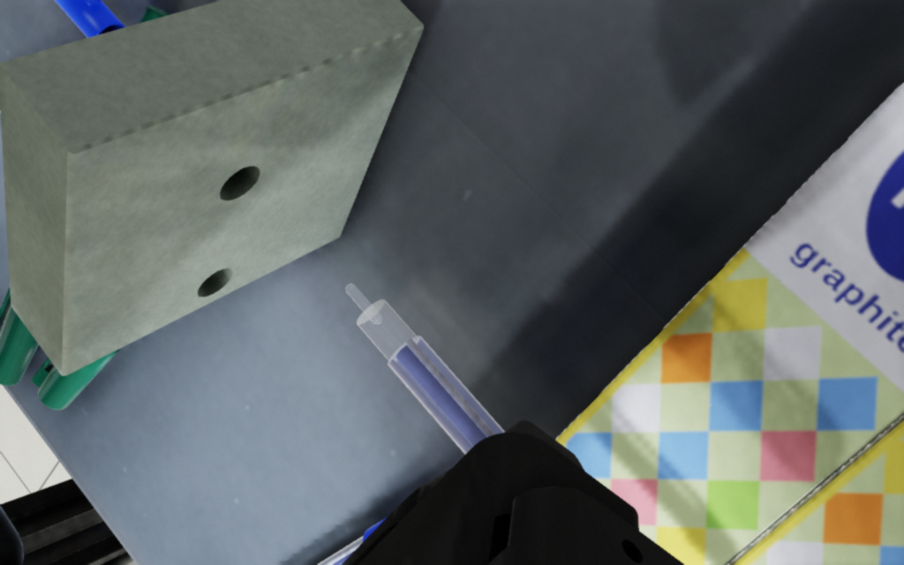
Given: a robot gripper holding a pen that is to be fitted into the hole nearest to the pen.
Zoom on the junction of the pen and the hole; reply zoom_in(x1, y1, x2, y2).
zoom_in(160, 70, 550, 460)
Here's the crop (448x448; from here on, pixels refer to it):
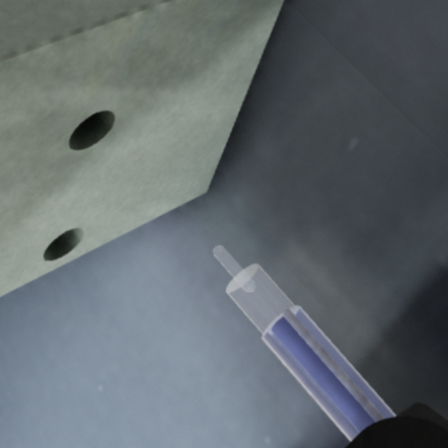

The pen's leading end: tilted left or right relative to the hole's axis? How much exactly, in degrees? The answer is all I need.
Left, 0.5 degrees

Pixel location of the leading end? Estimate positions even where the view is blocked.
(215, 247)

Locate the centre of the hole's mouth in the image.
(92, 130)

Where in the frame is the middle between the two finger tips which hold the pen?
(424, 444)

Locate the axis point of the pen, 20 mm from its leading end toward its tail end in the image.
(286, 328)

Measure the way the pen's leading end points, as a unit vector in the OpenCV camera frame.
[-0.65, -0.71, 0.25]

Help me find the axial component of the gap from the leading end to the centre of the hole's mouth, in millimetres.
33.5 mm

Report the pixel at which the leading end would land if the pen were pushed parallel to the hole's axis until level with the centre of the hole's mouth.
(105, 119)
